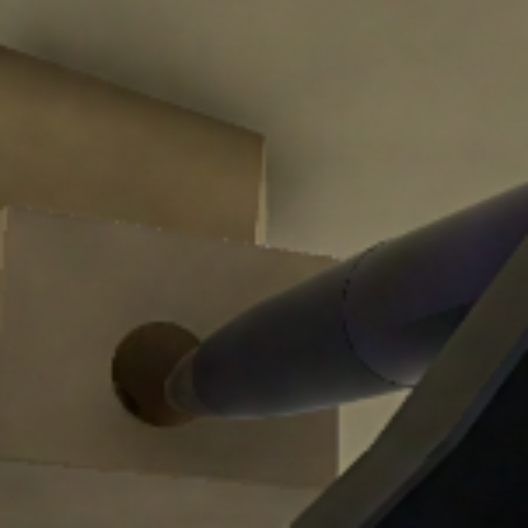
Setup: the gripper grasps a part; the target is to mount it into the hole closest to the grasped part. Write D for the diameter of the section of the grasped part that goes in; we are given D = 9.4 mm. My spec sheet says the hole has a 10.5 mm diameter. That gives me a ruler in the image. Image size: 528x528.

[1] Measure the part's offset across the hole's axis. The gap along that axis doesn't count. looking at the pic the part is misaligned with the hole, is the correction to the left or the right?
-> to the left

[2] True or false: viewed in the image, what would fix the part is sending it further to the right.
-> False

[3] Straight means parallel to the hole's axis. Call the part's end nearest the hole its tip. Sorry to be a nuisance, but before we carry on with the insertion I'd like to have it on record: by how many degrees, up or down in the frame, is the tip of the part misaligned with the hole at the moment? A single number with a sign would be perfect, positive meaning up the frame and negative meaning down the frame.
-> +10°

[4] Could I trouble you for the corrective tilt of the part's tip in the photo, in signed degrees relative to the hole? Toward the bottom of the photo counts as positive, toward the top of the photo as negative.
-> +10°

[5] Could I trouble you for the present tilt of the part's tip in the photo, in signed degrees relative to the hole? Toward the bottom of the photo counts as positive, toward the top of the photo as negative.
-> -10°

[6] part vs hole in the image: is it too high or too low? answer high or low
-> low

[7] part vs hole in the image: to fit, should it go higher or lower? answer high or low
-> high
